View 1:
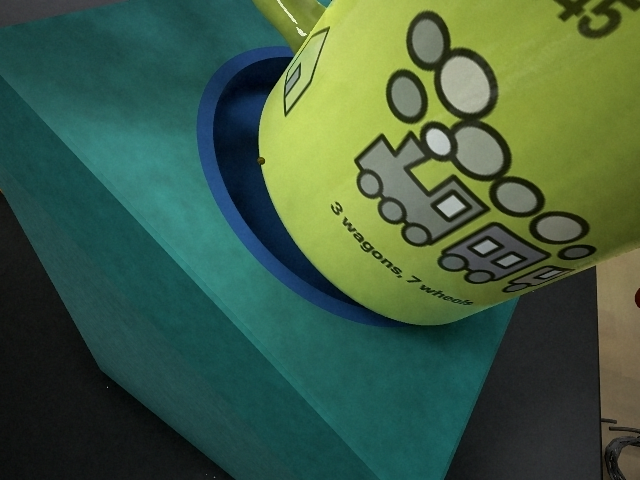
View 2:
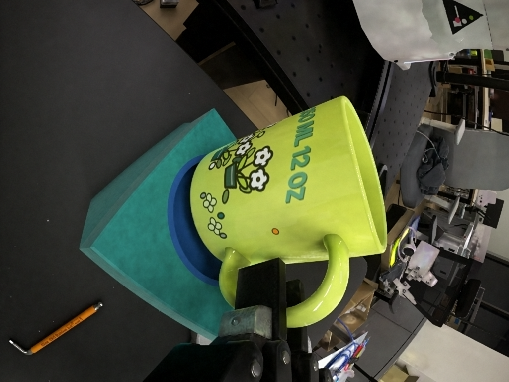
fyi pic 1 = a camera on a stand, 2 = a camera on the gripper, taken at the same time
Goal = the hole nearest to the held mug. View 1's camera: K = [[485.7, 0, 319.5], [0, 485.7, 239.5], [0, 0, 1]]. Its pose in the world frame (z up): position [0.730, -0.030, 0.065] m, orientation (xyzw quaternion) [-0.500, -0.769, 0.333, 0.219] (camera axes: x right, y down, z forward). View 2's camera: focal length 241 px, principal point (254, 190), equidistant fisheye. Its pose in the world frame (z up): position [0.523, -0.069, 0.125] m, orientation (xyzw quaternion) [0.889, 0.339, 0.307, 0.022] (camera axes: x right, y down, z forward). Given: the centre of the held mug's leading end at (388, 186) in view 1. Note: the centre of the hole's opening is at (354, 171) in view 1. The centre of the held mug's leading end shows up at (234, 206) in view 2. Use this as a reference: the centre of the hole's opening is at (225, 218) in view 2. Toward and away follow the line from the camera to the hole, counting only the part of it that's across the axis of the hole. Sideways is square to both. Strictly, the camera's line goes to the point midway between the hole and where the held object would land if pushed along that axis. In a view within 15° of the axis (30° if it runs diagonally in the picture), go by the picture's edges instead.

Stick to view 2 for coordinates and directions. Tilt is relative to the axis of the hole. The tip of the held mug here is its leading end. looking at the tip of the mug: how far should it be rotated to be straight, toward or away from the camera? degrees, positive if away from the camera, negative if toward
+1.8°
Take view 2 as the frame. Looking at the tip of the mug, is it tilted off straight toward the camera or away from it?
Toward
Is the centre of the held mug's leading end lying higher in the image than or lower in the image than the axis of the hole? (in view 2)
Higher
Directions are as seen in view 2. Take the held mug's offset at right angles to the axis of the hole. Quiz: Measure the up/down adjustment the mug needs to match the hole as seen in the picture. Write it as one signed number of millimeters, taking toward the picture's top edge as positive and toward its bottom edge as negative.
-7 mm
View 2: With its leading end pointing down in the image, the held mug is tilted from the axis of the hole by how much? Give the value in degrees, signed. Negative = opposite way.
0.1
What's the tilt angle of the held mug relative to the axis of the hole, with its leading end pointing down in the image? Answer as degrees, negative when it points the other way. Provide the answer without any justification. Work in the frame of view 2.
0.1
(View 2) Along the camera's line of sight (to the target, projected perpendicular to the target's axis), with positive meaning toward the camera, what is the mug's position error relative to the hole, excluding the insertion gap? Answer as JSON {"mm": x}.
{"mm": -7}
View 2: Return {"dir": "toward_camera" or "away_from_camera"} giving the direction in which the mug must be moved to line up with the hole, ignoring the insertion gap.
{"dir": "toward_camera"}
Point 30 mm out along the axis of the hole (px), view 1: (422, 105)
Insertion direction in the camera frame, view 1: [-0.51, 0.45, 0.73]
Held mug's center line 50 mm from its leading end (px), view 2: (297, 191)
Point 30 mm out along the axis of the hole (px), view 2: (259, 211)
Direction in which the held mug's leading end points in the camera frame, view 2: [-0.80, 0.23, 0.55]
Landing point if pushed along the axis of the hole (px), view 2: (229, 208)
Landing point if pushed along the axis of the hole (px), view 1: (378, 195)
